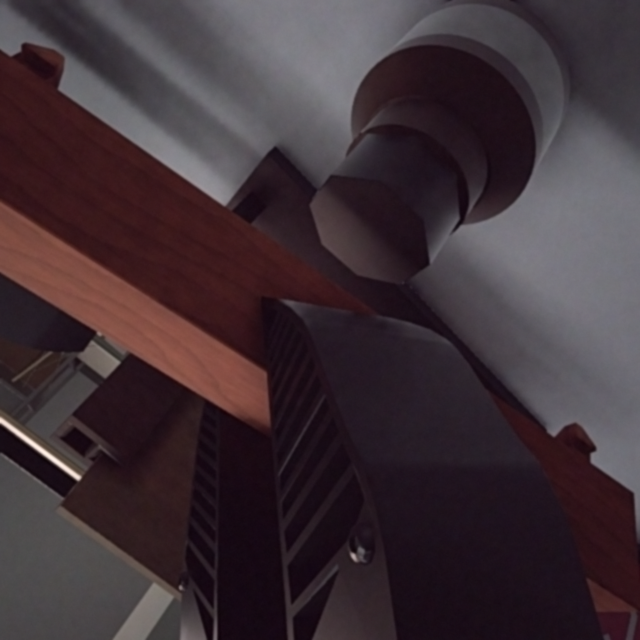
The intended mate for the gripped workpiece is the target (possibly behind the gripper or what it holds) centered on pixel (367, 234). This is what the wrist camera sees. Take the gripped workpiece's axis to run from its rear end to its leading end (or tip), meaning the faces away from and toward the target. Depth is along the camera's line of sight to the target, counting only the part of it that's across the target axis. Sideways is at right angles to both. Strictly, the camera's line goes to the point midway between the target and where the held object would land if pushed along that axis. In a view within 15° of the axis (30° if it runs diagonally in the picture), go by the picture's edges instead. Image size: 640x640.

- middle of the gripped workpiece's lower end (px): (345, 264)
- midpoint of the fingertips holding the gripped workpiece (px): (304, 336)
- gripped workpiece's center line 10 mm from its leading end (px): (331, 293)
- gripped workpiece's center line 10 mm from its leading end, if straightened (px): (323, 293)
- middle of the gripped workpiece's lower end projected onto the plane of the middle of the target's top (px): (365, 238)

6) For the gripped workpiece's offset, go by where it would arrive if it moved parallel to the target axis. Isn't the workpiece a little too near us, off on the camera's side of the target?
No

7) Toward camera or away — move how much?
1.8 mm toward the camera.

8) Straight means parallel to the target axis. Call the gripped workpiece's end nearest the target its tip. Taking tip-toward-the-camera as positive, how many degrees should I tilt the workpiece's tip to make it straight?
10.2 degrees

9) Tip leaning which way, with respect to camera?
Away from the camera.

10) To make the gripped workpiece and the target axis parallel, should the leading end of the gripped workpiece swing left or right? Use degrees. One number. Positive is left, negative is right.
-8.1
